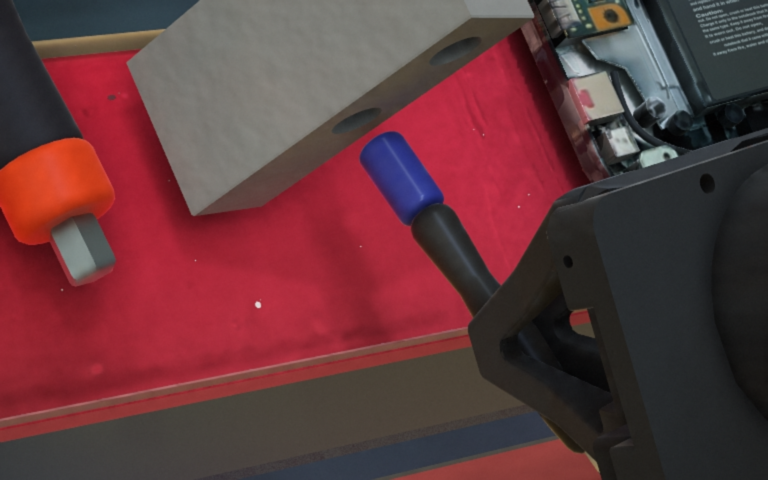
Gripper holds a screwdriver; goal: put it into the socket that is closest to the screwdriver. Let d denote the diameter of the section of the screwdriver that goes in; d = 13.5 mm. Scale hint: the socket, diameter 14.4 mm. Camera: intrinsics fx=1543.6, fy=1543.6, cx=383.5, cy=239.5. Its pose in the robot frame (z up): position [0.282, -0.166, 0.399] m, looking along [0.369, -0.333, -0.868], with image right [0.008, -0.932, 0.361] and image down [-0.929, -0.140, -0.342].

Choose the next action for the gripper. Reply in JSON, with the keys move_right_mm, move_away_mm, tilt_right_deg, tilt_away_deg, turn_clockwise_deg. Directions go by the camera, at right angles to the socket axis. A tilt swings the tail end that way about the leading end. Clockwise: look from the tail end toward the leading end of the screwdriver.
{"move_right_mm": -2.4, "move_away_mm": -4.0, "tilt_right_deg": -10, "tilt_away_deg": 12, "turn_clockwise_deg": 0}

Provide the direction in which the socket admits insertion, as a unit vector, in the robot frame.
[0.90, 0.44, 0.00]

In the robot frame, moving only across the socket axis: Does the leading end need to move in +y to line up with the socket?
yes

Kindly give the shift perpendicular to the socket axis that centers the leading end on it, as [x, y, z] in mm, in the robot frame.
[-1.8, 3.7, 2.3]

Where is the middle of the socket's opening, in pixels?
[356, 120]

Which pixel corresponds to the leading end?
[378, 145]

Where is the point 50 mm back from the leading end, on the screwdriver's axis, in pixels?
[481, 291]

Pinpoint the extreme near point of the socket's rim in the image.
[353, 114]

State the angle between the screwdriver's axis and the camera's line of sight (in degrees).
65 deg

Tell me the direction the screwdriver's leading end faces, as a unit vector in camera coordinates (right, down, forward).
[-0.53, -0.76, 0.38]

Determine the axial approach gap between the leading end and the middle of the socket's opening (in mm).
7.4 mm

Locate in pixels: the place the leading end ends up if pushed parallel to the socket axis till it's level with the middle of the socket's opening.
[366, 120]

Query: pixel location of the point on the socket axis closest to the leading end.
[368, 145]
